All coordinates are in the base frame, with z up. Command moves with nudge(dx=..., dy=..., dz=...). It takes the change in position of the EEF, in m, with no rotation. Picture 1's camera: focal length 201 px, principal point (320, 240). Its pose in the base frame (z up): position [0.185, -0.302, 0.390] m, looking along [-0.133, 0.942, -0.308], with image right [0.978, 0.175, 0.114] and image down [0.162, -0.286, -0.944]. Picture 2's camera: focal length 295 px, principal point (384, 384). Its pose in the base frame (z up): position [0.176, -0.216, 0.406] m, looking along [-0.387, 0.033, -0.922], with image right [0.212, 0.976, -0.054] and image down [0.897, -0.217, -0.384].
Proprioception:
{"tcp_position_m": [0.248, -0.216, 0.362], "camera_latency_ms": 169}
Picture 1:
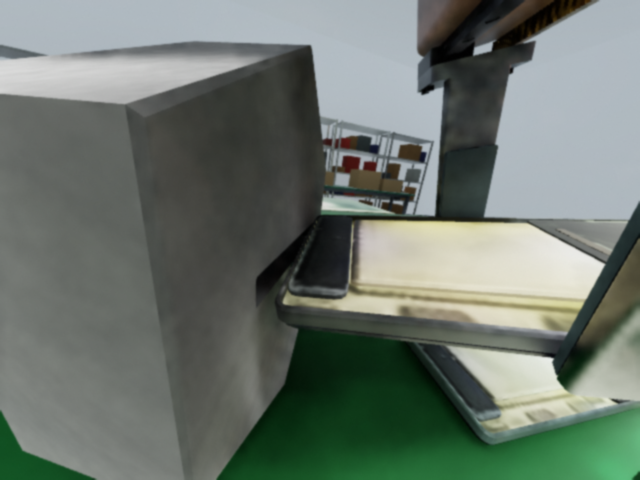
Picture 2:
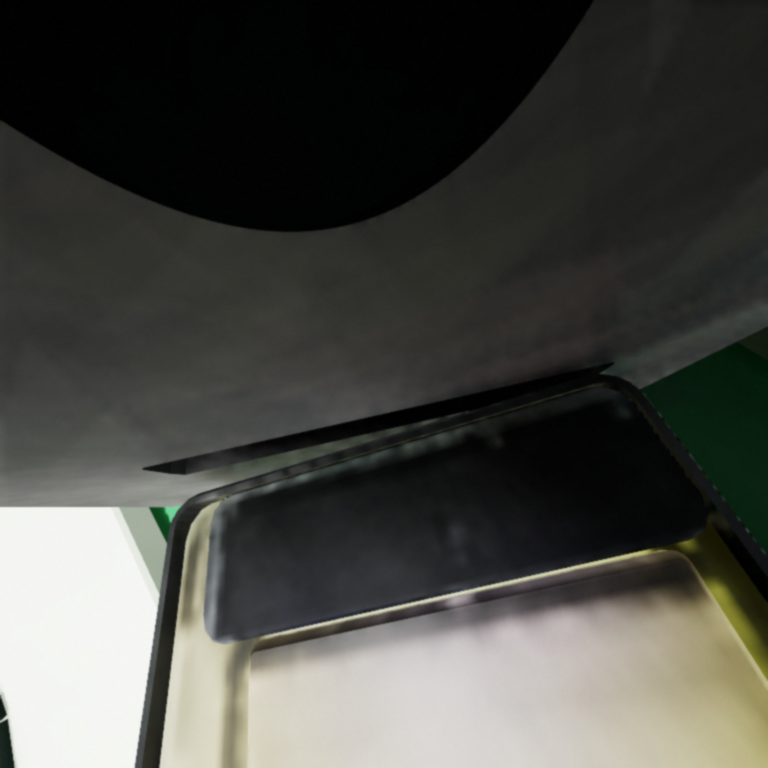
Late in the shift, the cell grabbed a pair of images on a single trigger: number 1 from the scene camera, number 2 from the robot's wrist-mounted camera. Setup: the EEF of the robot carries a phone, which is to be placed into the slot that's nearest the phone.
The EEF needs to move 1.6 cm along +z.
nudge(dx=0.000, dy=0.000, dz=0.016)
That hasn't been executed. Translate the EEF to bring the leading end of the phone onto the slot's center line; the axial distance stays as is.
nudge(dx=0.000, dy=0.002, dz=0.000)
